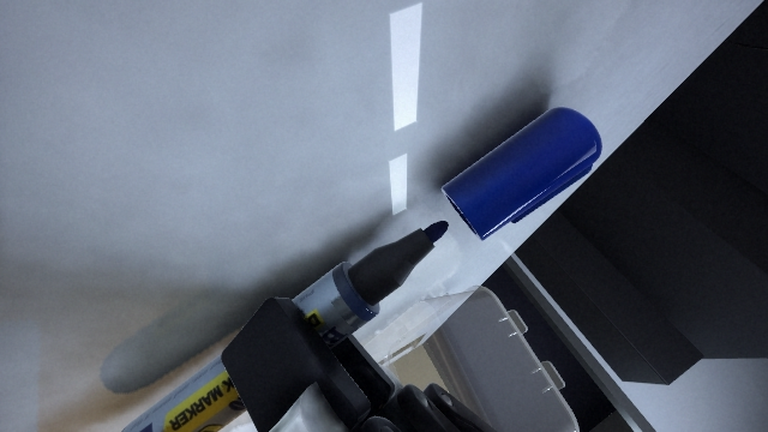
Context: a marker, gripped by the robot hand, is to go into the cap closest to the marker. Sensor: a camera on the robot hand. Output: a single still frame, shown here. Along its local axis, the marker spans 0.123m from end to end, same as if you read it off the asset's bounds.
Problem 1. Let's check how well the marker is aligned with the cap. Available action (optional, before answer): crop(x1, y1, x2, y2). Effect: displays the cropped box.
crop(370, 160, 510, 300)
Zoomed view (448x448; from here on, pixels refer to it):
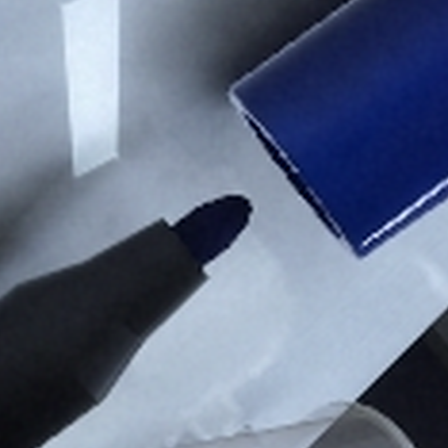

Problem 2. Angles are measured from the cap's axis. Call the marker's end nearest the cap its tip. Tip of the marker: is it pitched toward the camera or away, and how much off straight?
Away, 5°

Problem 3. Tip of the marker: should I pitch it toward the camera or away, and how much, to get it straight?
Toward, 5°

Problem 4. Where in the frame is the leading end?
[249, 199]

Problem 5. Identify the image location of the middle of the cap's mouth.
[290, 174]

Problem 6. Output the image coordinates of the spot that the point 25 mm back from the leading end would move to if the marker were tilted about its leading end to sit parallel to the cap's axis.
[27, 358]

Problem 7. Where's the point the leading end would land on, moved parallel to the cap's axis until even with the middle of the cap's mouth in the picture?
[287, 173]

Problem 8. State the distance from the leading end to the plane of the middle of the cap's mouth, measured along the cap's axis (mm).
3.9 mm

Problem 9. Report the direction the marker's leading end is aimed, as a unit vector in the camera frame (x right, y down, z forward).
[0.79, -0.61, -0.08]

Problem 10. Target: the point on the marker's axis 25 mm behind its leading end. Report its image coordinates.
[26, 366]

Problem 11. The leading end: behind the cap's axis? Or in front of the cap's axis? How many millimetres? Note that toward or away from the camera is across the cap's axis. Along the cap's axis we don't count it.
Hard to tell from this view: probably between 6.0 mm in front and 16.0 mm behind. A closer look or another angle would help.

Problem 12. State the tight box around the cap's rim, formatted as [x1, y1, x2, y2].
[241, 109, 342, 240]

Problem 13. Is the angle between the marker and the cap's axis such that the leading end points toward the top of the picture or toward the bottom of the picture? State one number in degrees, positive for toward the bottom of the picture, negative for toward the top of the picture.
-1

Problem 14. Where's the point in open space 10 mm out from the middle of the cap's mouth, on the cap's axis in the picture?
[193, 243]
